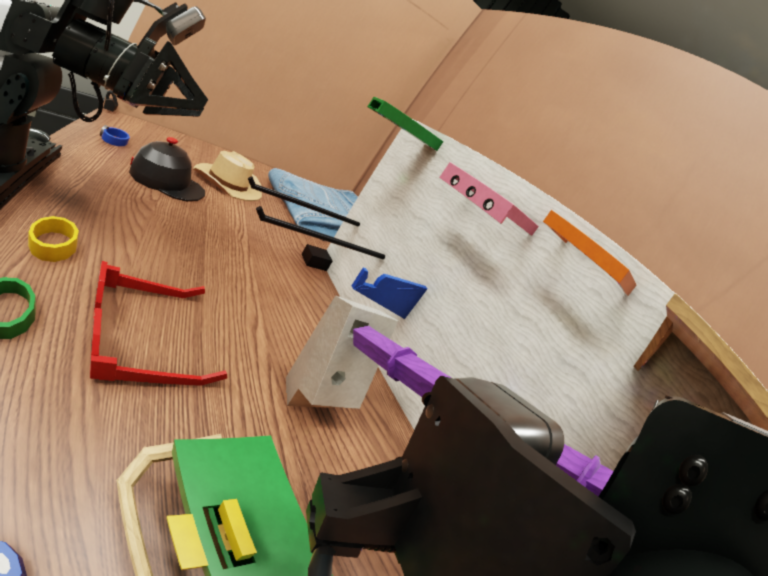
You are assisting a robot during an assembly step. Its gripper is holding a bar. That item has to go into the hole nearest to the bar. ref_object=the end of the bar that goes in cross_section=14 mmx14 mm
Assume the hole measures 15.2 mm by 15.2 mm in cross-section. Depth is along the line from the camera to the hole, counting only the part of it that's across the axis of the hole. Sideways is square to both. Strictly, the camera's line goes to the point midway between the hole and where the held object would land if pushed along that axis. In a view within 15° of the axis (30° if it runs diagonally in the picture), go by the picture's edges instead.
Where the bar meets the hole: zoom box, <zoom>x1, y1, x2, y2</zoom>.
<zoom>320, 310, 420, 410</zoom>
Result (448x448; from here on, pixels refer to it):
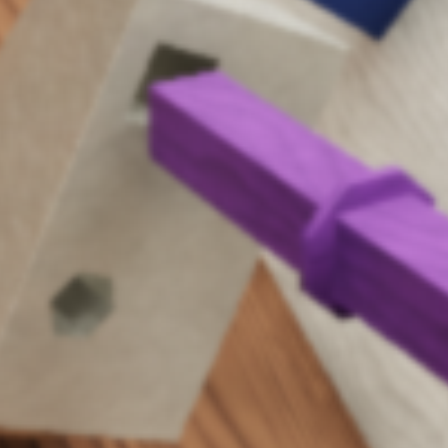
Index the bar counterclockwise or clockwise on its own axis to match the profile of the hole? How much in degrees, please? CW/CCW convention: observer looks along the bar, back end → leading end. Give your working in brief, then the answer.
Across its leading end, its midline runs from (183, 77) to (183, 150)
Matched to the hole, that would run from (198, 77) to (168, 150)
So it's rolled about 26° counterclockwise
Answer: 26° clockwise
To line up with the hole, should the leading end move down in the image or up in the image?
Up
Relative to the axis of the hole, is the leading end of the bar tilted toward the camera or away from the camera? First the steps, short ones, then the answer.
Leading end at (183, 114)
50 mm back along its center line: (349, 230)
If it were straight, that would be at (364, 237)
The difference has a component of 15.4 px toward the camera
At about 4.36 px/mm, that's 15.4 / 4.36 = 3.5 mm
Its back end leans asin(3.5 / 50) = 4° that way, so its leading end points away from the camera
Answer: Away
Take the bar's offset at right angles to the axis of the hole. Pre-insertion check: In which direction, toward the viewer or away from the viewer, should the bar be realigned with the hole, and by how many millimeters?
Away from the viewer, 2.4 mm
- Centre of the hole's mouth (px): (173, 89)
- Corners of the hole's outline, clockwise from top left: (157, 41), (220, 60), (188, 135), (124, 119)
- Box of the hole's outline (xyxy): [124, 41, 220, 135]
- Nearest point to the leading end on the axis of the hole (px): (200, 108)
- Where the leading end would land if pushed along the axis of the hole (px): (156, 95)
